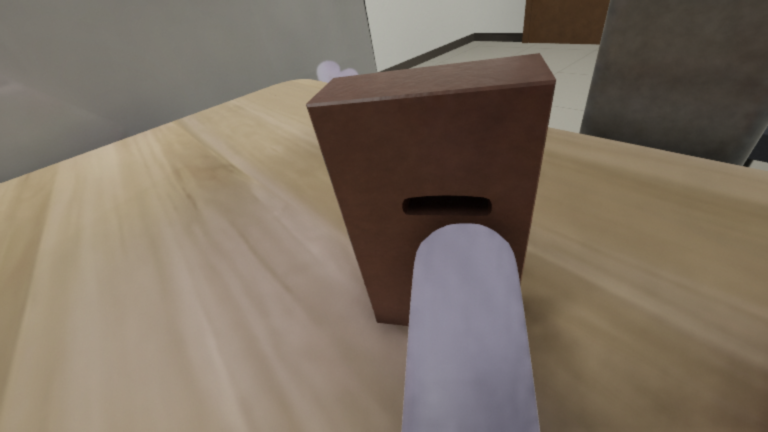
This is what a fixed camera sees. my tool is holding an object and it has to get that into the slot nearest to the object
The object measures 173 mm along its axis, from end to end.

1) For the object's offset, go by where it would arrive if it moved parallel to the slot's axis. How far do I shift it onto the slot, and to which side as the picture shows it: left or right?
5 mm to the left
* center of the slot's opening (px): [445, 205]
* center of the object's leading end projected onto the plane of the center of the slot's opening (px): [466, 190]
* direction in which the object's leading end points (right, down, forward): [0.19, -0.71, 0.68]

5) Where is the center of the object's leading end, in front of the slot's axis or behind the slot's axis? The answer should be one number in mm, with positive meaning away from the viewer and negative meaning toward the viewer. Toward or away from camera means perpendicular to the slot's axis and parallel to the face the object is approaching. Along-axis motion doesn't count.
-5

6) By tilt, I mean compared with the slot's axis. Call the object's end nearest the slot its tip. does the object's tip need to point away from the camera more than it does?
yes

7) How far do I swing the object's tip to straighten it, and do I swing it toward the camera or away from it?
5°, away from the camera
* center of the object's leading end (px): [465, 225]
